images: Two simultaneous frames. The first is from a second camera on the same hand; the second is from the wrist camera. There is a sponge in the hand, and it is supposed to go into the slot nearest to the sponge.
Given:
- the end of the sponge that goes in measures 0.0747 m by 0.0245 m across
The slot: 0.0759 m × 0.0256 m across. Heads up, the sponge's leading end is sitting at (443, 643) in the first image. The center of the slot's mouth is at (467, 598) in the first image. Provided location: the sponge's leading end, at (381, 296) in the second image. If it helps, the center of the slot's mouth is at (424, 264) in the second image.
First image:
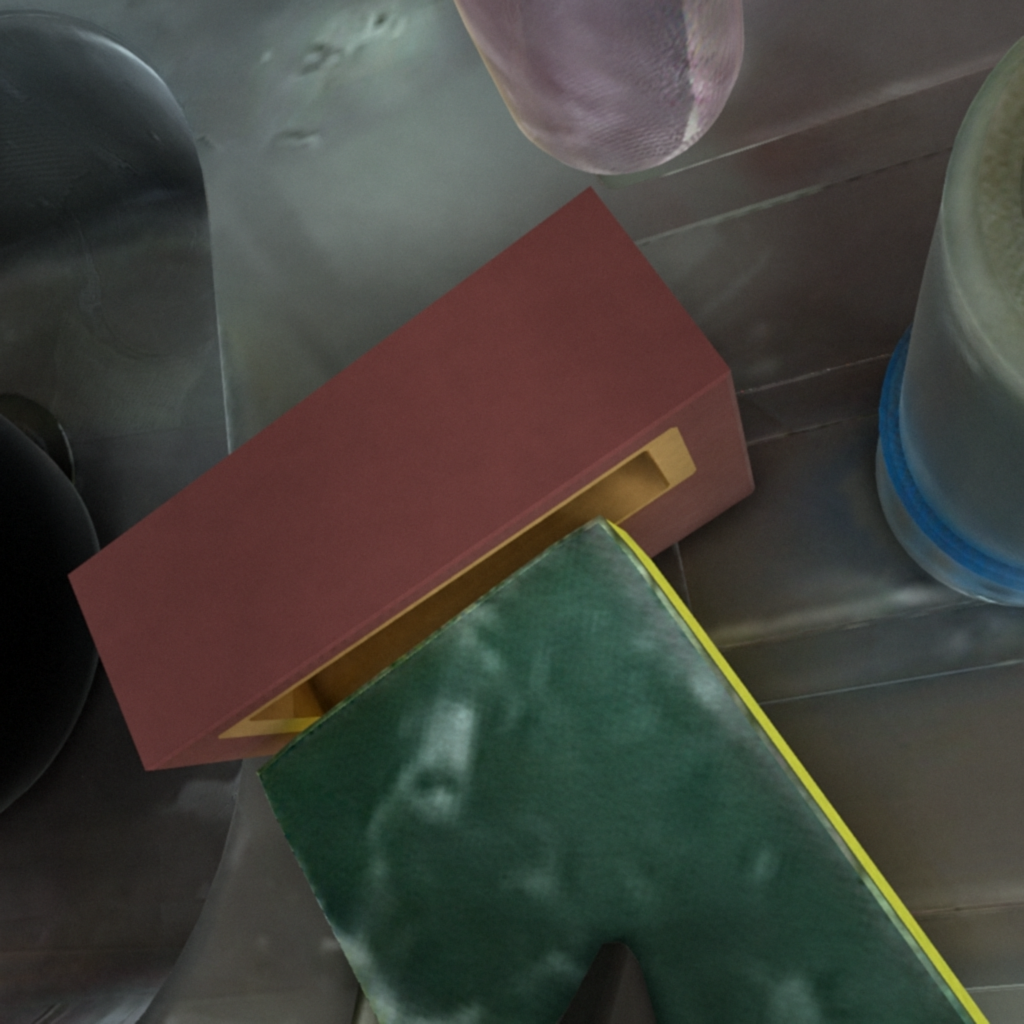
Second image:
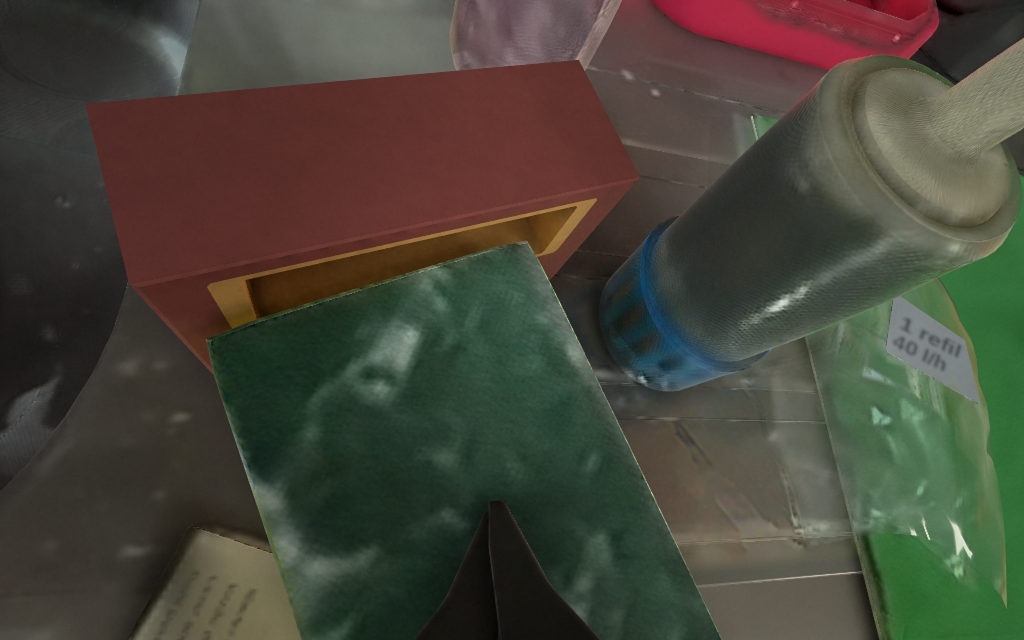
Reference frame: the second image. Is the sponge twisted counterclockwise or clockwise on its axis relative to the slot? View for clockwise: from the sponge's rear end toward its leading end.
Counterclockwise

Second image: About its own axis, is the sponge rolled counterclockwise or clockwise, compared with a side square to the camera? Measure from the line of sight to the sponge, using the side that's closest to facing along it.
Clockwise

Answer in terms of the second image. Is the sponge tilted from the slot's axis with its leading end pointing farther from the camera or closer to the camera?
Closer

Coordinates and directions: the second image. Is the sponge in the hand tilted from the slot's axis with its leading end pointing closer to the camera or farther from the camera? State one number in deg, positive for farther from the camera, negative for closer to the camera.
-2

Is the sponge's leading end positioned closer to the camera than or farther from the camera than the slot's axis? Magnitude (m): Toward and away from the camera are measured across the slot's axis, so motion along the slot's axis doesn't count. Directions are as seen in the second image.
0.0063 m farther

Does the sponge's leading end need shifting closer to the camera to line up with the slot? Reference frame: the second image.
Yes
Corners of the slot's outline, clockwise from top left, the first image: (245, 721), (647, 448), (671, 485), (327, 716)
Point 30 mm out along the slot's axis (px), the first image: (560, 761)
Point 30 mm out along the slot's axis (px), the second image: (470, 381)
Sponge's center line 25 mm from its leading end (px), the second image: (420, 391)
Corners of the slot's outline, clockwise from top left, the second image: (238, 281), (579, 204), (542, 253), (259, 327)
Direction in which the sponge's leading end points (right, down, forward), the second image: [-0.41, -0.90, 0.18]
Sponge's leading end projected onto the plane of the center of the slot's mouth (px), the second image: (379, 290)
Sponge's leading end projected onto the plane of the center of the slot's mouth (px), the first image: (438, 634)

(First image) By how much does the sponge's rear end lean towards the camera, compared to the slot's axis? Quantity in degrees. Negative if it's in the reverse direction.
-1

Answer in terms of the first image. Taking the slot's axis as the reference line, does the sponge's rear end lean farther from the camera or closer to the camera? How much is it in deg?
1° farther
